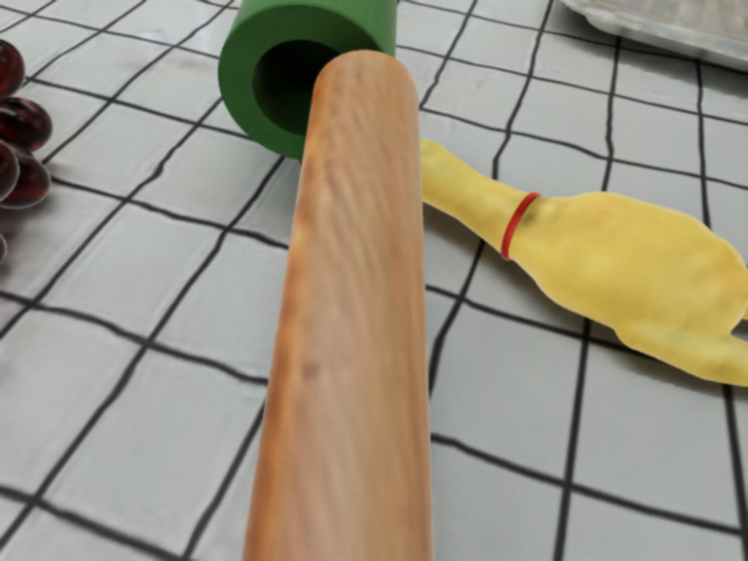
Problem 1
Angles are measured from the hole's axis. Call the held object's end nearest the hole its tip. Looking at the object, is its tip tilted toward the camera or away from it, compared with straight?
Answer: toward

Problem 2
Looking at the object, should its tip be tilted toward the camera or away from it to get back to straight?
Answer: away

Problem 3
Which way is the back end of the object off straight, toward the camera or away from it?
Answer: Away from the camera, by 2°.

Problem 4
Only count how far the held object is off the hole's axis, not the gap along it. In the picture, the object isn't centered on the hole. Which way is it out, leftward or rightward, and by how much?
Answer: Rightward, 15 mm

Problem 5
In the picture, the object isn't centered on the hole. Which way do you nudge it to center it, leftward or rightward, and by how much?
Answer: Leftward, 15 mm

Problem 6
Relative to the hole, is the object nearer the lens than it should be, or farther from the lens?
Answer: Nearer
